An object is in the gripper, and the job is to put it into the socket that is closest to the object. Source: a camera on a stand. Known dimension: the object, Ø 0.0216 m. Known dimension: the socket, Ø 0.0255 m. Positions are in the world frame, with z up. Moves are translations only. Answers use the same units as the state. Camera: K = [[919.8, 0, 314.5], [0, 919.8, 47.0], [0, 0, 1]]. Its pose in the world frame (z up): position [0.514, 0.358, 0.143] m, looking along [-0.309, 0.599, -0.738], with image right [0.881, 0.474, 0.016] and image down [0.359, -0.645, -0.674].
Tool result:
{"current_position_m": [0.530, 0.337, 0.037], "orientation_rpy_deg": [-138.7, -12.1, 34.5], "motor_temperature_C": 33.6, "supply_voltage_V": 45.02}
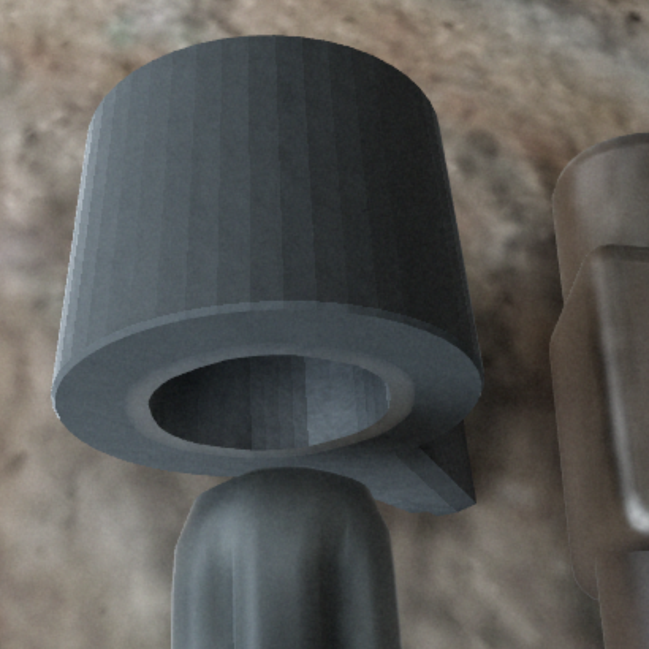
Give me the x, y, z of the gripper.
[0.530, 0.337, 0.037]
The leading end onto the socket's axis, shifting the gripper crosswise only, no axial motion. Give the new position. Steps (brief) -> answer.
Now at [0.530, 0.337, 0.037]
Move by [-0.001, 0.000, 0.003]
x: 0.530 - 0.001 = 0.529
y: 0.337 + 0.000 = 0.337
z: 0.037 + 0.003 = 0.040
Answer: [0.529, 0.337, 0.040]
